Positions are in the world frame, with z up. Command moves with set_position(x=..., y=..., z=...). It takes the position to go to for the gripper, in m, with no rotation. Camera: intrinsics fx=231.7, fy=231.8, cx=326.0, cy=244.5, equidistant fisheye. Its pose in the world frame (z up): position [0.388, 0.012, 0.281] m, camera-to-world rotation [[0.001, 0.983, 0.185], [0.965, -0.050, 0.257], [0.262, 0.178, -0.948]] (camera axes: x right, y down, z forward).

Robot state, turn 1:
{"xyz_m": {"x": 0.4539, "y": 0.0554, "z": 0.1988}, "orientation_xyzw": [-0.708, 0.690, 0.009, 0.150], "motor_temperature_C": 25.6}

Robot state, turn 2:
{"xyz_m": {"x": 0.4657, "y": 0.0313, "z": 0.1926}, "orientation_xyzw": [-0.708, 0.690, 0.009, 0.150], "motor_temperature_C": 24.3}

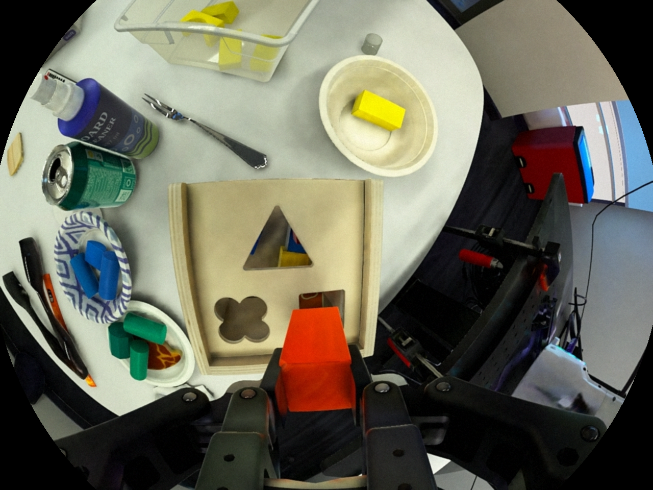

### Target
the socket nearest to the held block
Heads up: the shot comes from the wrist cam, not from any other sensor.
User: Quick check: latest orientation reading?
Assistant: [-0.708, 0.690, 0.009, 0.150]
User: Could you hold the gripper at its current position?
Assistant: set_position(x=0.4657, y=0.0313, z=0.1926)
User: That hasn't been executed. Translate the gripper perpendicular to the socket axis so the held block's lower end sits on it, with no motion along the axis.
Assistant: set_position(x=0.4679, y=0.0411, z=0.1926)
